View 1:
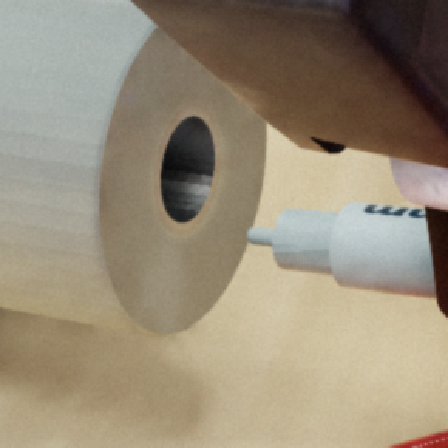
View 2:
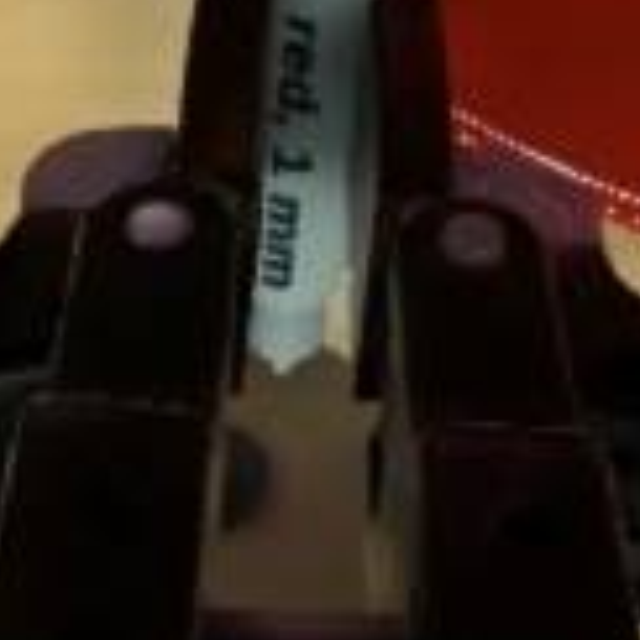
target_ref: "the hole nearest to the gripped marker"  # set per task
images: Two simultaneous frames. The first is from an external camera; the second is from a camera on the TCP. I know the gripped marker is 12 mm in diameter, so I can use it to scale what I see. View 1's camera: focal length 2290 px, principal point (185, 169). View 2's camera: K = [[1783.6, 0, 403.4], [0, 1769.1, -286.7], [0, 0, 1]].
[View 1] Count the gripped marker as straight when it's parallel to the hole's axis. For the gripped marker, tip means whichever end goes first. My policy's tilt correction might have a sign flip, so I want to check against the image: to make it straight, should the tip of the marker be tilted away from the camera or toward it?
The tip should be tilted toward the camera.

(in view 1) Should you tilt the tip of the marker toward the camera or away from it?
toward

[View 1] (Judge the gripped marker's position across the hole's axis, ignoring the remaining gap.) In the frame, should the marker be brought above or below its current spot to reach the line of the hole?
Above

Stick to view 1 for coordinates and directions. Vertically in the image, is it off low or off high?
Low

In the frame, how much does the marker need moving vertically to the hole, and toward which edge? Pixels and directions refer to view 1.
8.0 mm, toward the top edge

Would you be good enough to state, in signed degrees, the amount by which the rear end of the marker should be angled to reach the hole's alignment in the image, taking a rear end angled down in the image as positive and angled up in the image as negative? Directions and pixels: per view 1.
+2.8°

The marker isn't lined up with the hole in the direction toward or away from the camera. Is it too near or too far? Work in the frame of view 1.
Too near

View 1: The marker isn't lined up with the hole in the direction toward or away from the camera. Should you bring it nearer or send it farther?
Farther
